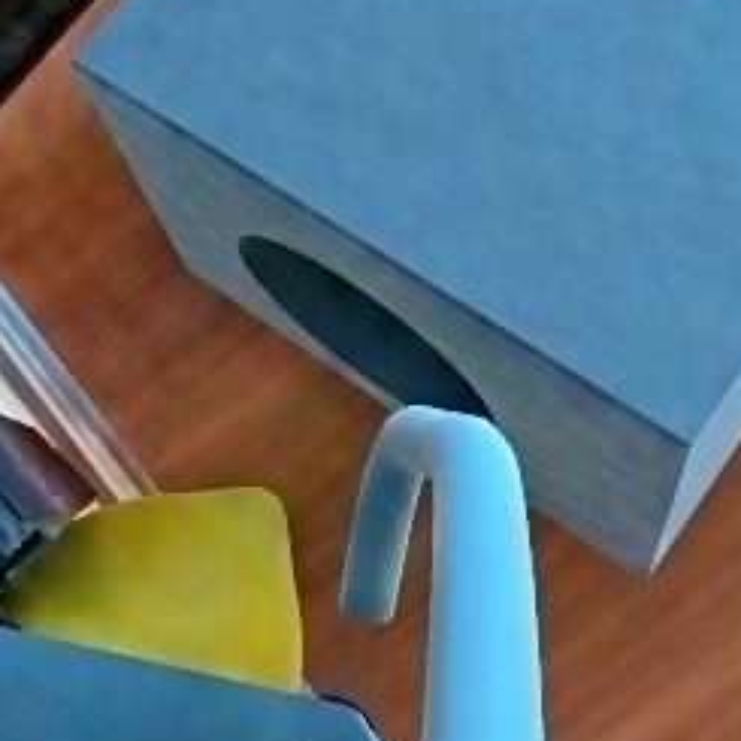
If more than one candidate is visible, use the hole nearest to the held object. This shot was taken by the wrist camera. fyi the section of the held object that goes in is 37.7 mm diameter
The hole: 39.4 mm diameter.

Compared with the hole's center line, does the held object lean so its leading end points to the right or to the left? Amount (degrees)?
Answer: 1 deg right
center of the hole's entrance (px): x=361, y=337
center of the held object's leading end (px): x=273, y=494
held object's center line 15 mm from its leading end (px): x=198, y=590
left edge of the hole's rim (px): x=237, y=242
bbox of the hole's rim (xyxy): [237, 235, 495, 436]
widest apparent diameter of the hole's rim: 319 px
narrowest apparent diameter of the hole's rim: 68 px
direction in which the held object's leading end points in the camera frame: [0.64, -0.74, 0.22]
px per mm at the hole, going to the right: 8.1
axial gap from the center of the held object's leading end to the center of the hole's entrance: 22.0 mm
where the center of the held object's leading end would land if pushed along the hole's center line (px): x=375, y=358
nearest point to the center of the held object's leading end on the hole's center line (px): x=256, y=476
